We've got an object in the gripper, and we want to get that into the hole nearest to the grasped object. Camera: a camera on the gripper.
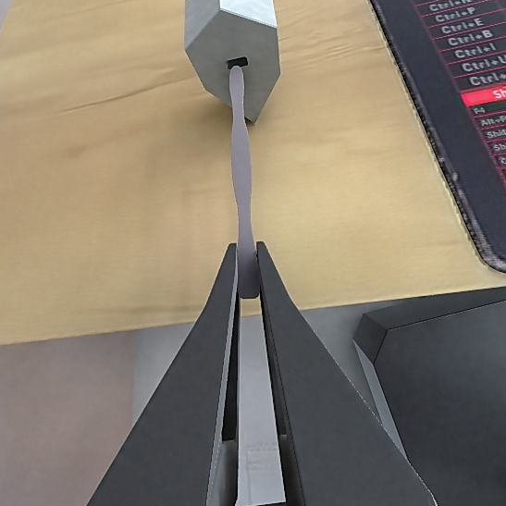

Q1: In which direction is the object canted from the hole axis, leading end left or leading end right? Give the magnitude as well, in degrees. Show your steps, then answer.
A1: Leading end at (235, 65)
50 mm back along its center line: (240, 145)
If it were straight, that would be at (241, 143)
The difference has a component of 1.9 px left
At about 2.05 px/mm, that's 1.9 / 2.05 = 0.9 mm
Its back end leans asin(0.9 / 50) = 1° that way, so its leading end points right
Answer: 1 degree right
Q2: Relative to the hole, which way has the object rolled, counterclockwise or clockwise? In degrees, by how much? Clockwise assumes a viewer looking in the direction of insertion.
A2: 1 degree counterclockwise
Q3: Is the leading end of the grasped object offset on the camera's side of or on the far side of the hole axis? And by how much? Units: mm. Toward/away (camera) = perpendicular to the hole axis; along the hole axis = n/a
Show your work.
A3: Leading end at (235, 65), hole at (236, 63)
Gap along the axis ≈ 6.4 mm
Pushed straight in, it lands at (234, 57)
Its miss has a component of 5.9 px towards the camera
Scale that way ≈ 1.58 px/mm
Offset = 5.9 / 1.58 = 3.7 mm
Answer: 3.7 mm to the camera's side
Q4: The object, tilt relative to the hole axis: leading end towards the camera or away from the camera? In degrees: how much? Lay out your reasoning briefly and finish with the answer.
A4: If it were straight, the object would be seen about 41° from end-on
It's seen about 42° from end-on
Its back end leans 42 - 41 = 1° away from the camera, so its leading end points towards the camera
Answer: 1 degree towards
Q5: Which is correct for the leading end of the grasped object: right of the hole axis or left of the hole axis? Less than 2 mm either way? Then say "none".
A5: none
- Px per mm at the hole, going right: 1.7
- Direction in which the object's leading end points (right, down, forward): [-0.08, -0.95, 0.29]
